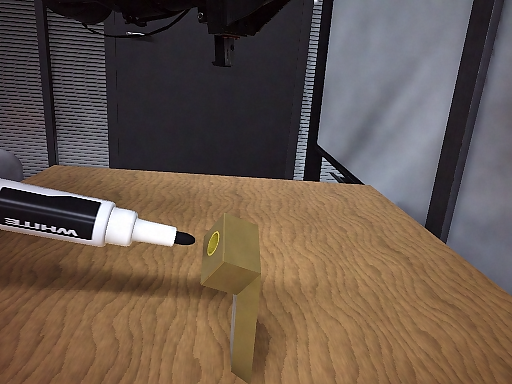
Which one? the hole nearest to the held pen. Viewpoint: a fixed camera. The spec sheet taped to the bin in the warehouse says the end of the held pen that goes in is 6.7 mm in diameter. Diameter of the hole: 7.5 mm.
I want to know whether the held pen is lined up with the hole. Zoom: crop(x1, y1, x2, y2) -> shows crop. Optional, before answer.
crop(140, 180, 270, 310)
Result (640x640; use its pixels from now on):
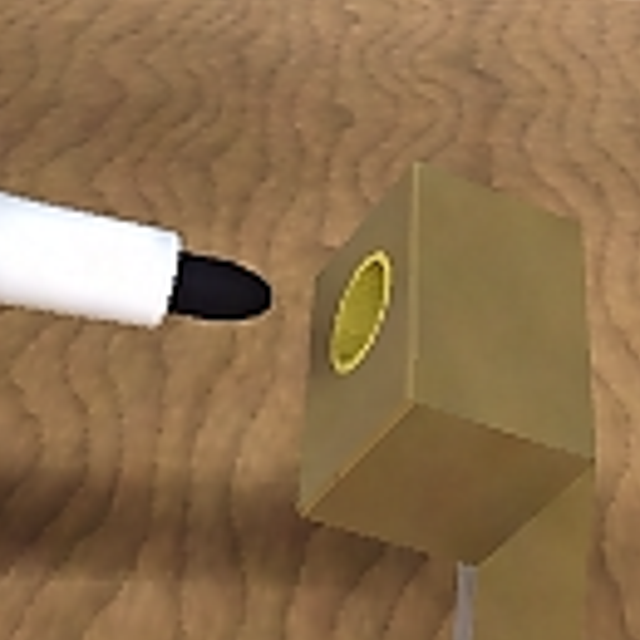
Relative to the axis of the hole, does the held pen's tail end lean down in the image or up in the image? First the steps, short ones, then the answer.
Leading end at [272, 300]
10 mm back along its center line: [124, 272]
If it were straight, that would be at [134, 254]
The difference has a component of 20.5 px down in the image
At about 15.33 px/mm, that's 20.5 / 15.33 = 1.3 mm
Its tail end leans asin(1.3 / 10) = 7° that way, so its leading end points up in the image
Answer: Down
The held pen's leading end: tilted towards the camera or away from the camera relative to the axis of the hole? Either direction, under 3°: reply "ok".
Towards
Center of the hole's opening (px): [360, 311]
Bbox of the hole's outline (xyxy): [336, 261, 385, 362]
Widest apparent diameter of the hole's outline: 106 px
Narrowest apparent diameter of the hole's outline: 37 px
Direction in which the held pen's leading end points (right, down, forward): [0.95, 0.22, 0.23]
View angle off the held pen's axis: 84°
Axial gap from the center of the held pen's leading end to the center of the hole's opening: 7.2 mm
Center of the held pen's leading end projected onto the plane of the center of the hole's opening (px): [366, 332]
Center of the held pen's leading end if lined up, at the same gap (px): [268, 280]
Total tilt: 14°
